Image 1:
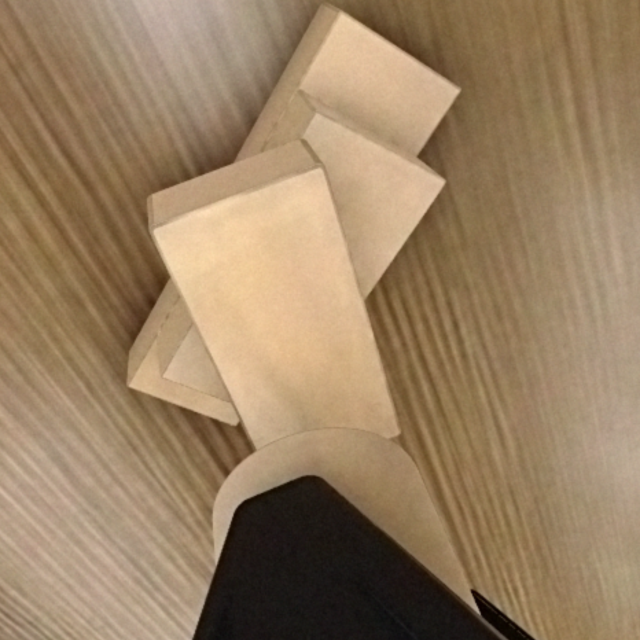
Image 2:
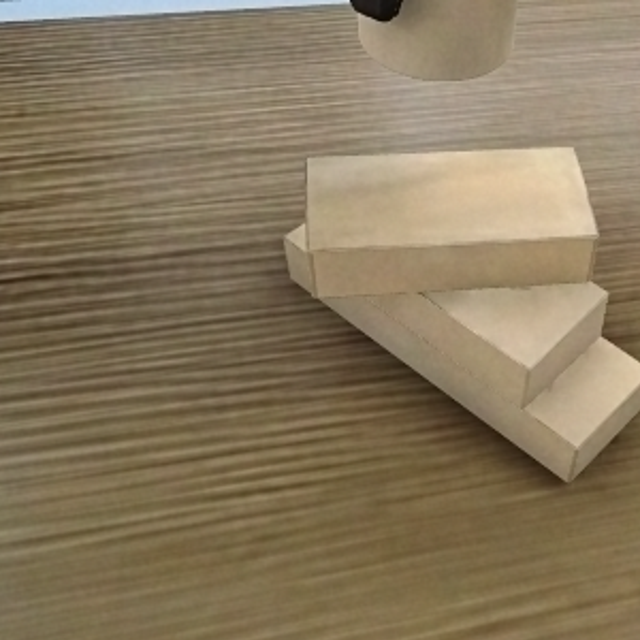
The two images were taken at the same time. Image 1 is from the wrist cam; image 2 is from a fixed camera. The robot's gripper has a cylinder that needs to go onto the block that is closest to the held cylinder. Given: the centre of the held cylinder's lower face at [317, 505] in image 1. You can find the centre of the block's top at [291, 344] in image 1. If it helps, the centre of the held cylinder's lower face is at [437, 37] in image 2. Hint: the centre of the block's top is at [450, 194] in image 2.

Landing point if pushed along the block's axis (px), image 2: [435, 182]
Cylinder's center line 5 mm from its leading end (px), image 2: [437, 13]
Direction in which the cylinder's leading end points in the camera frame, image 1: [-0.12, -0.54, 0.83]

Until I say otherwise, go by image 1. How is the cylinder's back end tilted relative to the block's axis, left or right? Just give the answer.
Left

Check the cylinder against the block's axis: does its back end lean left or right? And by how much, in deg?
2° left
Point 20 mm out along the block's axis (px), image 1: [315, 412]
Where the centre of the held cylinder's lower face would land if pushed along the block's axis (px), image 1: [274, 364]

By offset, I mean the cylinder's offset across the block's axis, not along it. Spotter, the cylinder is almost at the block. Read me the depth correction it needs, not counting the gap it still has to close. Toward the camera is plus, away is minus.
+3.1 mm

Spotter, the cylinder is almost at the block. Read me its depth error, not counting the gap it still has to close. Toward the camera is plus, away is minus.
-3.1 mm

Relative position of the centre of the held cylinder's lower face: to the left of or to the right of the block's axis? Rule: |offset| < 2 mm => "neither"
Left
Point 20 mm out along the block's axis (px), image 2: [453, 118]

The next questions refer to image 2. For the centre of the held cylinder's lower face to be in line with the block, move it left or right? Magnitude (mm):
3.4 mm right

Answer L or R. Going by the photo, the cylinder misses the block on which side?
L
